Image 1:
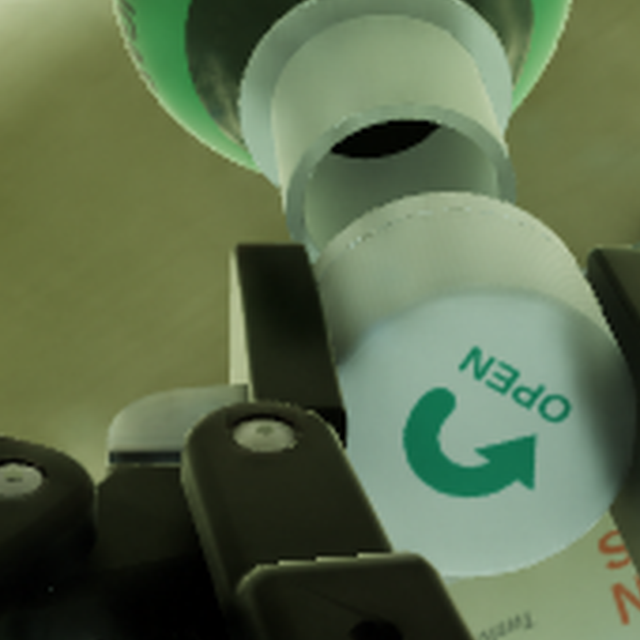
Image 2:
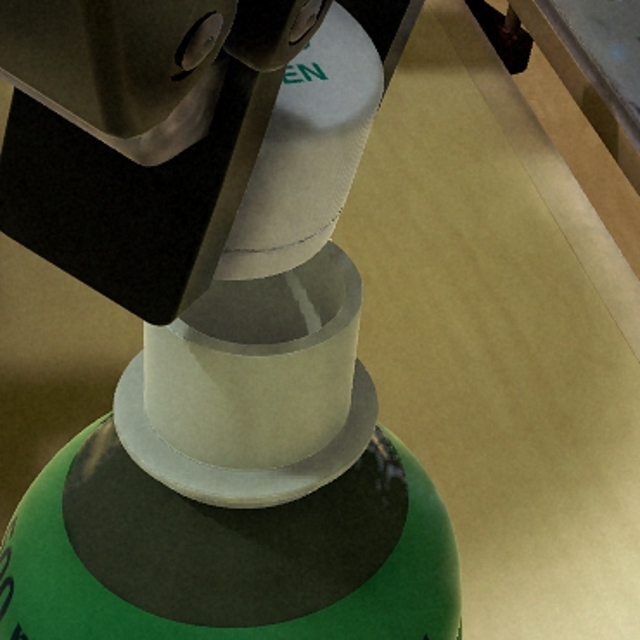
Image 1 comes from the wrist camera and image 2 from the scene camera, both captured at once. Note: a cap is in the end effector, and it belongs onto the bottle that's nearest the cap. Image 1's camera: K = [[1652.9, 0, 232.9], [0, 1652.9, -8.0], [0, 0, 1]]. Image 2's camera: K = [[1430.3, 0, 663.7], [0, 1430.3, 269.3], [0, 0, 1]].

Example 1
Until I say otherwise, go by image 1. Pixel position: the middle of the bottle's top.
[401, 203]

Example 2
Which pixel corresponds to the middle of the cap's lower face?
[441, 332]

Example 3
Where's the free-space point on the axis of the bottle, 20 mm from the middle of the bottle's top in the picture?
[431, 322]

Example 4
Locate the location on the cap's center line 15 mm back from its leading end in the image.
[467, 405]

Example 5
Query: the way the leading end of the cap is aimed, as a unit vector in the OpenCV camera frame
[-0.04, -0.26, 0.96]

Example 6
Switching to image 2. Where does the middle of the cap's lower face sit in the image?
[203, 179]

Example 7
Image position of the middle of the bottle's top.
[256, 282]

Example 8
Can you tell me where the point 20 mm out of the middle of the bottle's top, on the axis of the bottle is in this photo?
[263, 146]

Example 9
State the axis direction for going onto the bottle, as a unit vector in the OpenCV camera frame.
[-0.22, 0.76, 0.62]

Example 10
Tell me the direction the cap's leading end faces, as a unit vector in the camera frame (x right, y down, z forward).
[-0.42, 0.67, 0.61]

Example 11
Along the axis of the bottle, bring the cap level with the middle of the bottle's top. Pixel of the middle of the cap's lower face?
[200, 276]

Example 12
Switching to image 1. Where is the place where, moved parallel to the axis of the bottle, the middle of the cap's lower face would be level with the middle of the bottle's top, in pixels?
[419, 247]

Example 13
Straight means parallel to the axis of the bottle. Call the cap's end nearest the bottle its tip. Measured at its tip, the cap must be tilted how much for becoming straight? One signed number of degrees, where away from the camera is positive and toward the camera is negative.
-12°

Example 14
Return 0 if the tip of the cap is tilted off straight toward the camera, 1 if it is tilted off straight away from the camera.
1

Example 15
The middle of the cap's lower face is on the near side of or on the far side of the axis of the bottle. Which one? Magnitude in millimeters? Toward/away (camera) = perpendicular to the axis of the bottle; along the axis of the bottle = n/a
Far side, 6.3 mm

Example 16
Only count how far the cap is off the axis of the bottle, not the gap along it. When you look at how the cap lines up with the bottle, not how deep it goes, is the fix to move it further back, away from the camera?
No

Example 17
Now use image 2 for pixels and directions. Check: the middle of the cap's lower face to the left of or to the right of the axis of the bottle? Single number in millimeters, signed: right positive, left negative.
-6.3

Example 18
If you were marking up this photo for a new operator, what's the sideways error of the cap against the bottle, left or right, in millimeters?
Left, 6.3 mm
